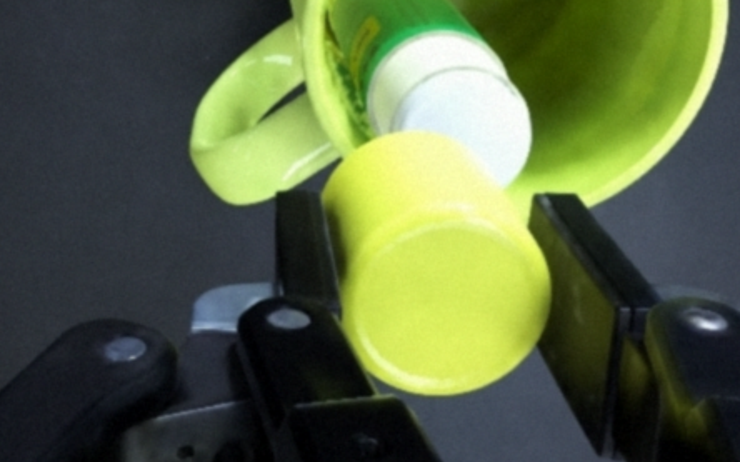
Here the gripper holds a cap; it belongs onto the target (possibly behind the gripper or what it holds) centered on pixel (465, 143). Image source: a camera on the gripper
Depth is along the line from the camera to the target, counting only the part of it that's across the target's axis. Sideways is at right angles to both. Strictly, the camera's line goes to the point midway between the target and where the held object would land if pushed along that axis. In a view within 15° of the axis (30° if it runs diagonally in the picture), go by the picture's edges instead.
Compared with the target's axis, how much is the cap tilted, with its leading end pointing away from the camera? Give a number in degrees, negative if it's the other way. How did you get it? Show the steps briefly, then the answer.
Leading end at [409, 217]
20 mm back along its center line: [432, 274]
If it were straight, that would be at [432, 276]
The difference has a component of 2.2 px toward the camera
At about 6.04 px/mm, that's 2.2 / 6.04 = 0.4 mm
Its rear end leans asin(0.4 / 20) = 1° that way, so its leading end points away from the camera
So: 1
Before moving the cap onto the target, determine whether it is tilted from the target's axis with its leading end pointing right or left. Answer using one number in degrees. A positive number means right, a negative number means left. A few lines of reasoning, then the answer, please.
Leading end at [409, 217]
20 mm back along its center line: [432, 274]
If it were straight, that would be at [432, 276]
The difference has a component of 1.3 px right
At about 6.81 px/mm, that's 1.3 / 6.81 = 0.2 mm
Its rear end leans asin(0.2 / 20) = 1° that way, so its leading end points left
So: -1
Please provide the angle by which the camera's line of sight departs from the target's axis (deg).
25
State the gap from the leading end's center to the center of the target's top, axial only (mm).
22.8
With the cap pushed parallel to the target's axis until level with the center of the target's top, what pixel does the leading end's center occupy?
[389, 164]
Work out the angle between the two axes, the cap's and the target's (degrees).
1
